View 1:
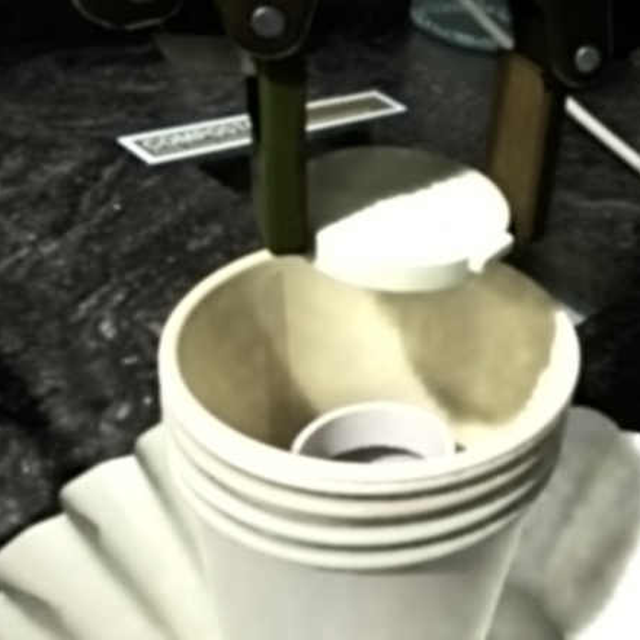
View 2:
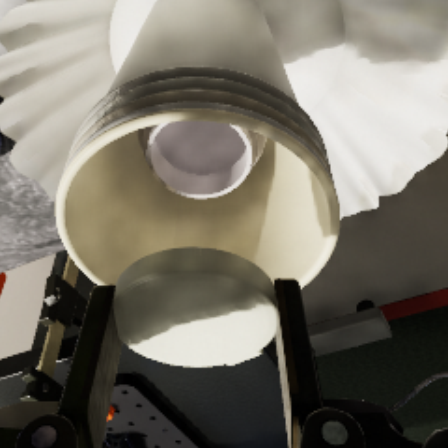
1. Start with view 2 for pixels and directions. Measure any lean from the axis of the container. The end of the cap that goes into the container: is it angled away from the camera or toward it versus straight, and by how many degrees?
Toward the camera, 3°
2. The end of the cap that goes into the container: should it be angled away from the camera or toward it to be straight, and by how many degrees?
Away from the camera, 3°
